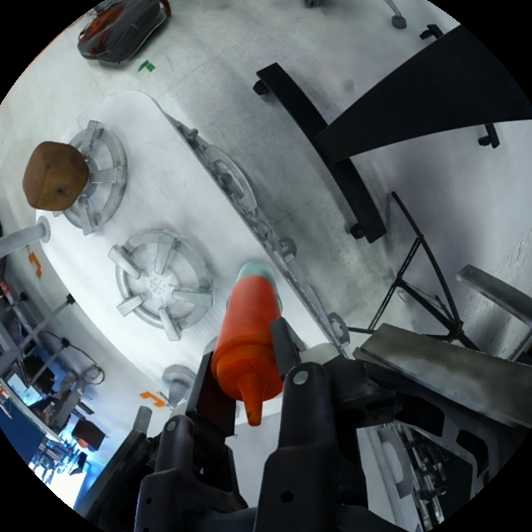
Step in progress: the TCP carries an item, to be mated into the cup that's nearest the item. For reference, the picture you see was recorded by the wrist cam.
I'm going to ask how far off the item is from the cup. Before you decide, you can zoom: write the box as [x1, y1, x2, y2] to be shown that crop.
[130, 190, 390, 450]
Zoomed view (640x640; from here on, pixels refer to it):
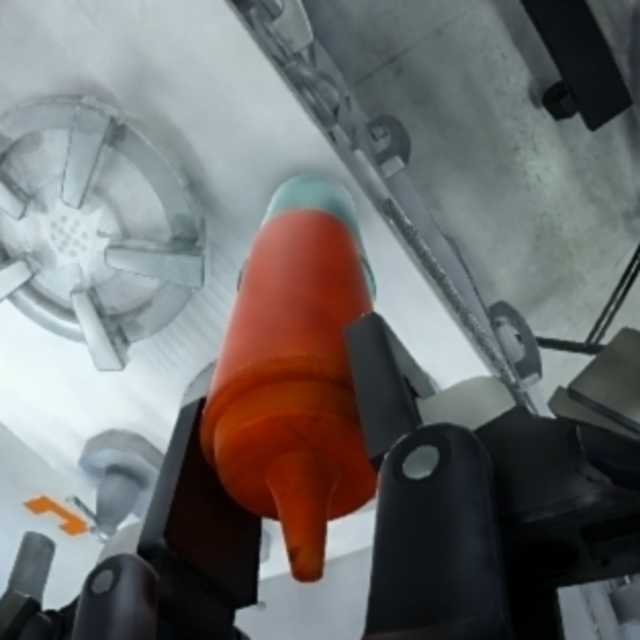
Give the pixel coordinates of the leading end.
[304, 259]
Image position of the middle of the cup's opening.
[306, 295]
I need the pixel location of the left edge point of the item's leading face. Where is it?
[250, 255]
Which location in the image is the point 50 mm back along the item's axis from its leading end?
[303, 343]
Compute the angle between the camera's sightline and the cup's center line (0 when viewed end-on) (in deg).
32.4°
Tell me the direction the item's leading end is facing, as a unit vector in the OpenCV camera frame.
[-0.05, -0.25, 0.97]
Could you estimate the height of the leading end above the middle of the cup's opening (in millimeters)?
6 mm
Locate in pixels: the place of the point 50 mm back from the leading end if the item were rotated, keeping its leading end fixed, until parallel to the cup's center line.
[295, 362]
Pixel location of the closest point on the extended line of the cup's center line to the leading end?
[305, 305]
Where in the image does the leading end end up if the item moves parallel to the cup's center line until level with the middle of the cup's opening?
[305, 250]
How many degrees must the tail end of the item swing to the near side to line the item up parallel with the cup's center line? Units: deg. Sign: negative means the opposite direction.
-6.1
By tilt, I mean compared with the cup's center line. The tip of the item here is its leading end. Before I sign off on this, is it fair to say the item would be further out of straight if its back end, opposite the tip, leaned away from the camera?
No
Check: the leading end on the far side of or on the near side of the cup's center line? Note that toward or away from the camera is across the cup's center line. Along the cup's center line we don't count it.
Near side
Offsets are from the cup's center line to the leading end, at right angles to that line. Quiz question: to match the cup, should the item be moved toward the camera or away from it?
Away from it
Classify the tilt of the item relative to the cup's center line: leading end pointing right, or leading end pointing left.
Left
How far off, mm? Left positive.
1 mm
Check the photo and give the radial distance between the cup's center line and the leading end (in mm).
17 mm
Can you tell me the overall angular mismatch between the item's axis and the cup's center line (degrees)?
6.3°
